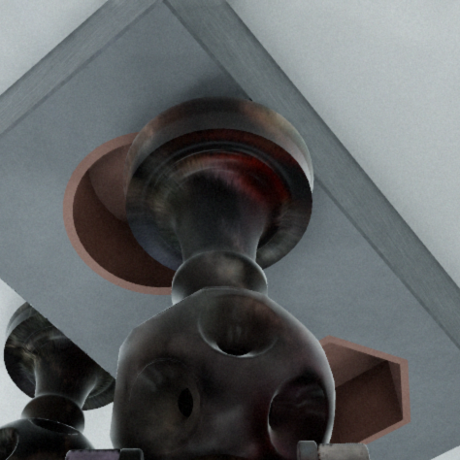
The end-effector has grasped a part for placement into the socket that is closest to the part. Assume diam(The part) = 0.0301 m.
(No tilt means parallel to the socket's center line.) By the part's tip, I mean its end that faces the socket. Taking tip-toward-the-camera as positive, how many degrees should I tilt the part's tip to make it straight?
-6 degrees
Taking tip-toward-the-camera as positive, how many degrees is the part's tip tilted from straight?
6 degrees
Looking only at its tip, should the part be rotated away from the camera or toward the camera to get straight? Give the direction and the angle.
Away from the camera, 6°
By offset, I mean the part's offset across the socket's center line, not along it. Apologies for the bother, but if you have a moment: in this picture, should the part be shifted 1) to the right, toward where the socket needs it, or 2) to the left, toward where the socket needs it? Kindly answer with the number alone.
2
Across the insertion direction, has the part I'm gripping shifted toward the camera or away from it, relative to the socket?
It has shifted toward the camera.
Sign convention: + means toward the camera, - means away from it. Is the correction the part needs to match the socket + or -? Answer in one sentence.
The correction is -.
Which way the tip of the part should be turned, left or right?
It should be turned to the right.
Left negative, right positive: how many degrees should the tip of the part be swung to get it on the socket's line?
2°
